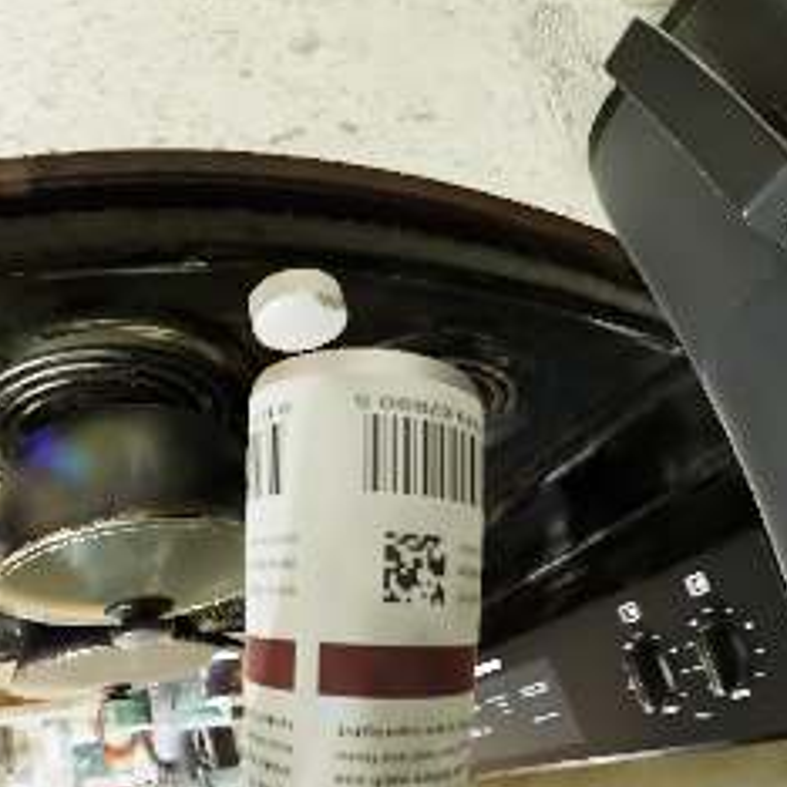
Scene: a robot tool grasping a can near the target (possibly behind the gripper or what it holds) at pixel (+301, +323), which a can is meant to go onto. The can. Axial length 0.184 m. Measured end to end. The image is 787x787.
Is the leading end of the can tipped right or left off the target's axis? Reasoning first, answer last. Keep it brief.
Leading end at (365, 385)
50 mm back along its center line: (363, 596)
If it were straight, that would be at (418, 584)
The difference has a component of 56.8 px left
At about 4.6 px/mm, that's 56.8 / 4.6 = 12.3 mm
Its tail end leans asin(12.3 / 50) = 14° that way, so its leading end points right
So: Right
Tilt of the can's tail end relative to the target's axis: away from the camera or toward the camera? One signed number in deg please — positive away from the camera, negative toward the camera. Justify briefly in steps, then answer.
If it were straight, the can would be seen about 56° from end-on
It's seen about 72° from end-on
Its tail end leans 72 - 56 = 16° away from the camera, so its leading end points toward the camera
So: 16
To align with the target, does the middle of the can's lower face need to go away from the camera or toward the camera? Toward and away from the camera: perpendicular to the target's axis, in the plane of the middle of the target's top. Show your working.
Leading end at (365, 385), target at (301, 323)
Gap along the axis ≈ 34.8 mm
Pushed straight on, it lands at (333, 282)
Its miss has a component of 32.1 px toward the camera
Scale that way ≈ 2.38 px/mm
Offset = 32.1 / 2.38 = 13.5 mm
So: Away
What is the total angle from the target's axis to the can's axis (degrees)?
21 degrees
